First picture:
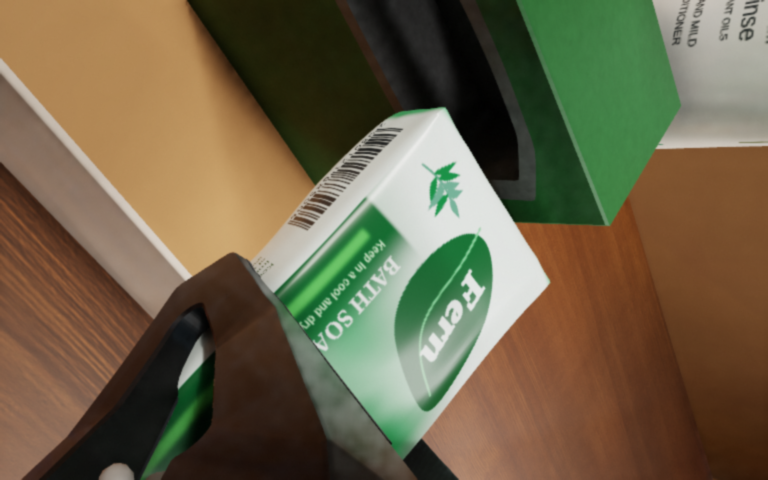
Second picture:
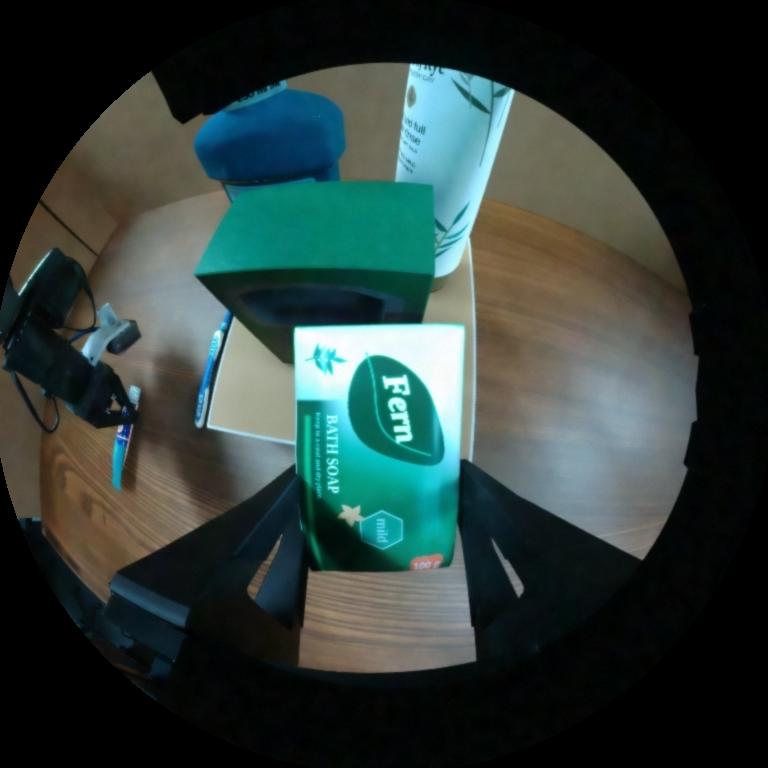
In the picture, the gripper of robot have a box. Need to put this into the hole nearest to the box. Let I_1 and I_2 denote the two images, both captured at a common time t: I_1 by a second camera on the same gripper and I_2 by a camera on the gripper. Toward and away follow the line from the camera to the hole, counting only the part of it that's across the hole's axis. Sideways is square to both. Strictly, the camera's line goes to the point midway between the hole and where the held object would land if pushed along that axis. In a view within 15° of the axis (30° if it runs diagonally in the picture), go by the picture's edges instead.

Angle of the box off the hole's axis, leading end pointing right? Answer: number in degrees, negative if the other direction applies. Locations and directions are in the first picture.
+1
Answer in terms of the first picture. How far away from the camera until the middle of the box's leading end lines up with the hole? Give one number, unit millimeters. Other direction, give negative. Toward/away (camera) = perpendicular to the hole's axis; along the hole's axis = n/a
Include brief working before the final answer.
The first picture: leading end at (477, 195), hole at (436, 79)
The second picture: leading end at (380, 328), hole at (312, 309)
Let g be the gap along the axis, d the offset away from the first picture's camera, and s the offset to the right in the first picture
s ≈ 24.0 mm
In the first picture it looks 11.4 mm out along the axis: 0.74 g + 0.67 d - 0.09 s = 11.4
In the second picture it looks 24.3 mm across the axis (right is positive): 0.78 d + 0.62 s = 24.3
Solving: g = 7.4 mm, d = 12.1 mm
Answer: -12.1
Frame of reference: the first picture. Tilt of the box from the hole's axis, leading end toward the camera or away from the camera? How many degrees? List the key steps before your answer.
If it were straight, the box would be seen about 53° from end-on
It's seen about 67° from end-on
Its back end leans 67 - 53 = 14° away from the camera, so its leading end points toward the camera
Answer: toward, 14°
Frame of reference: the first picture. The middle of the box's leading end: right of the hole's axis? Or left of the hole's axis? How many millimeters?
right, 24.0 mm
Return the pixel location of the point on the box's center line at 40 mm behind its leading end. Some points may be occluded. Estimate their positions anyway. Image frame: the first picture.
(363, 326)
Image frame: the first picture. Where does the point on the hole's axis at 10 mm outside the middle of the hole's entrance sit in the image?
(411, 105)
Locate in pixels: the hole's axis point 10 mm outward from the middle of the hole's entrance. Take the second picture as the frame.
(307, 333)
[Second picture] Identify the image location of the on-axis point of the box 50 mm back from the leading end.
(382, 470)
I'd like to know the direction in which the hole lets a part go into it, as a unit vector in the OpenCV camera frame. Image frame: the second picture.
[0.09, -0.96, 0.25]
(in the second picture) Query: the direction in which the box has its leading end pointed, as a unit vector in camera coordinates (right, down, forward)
[-0.01, -1.00, 0.03]
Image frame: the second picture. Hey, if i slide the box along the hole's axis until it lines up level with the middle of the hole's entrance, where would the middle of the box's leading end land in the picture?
(382, 310)
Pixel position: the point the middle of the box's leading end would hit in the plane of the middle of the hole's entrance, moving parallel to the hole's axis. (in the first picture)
(493, 175)
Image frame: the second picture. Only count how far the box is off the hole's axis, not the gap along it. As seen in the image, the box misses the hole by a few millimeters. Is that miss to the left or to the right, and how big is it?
To the right, 25.6 mm
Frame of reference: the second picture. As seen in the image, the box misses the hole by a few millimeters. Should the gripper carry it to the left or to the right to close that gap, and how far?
To the left, 25.6 mm
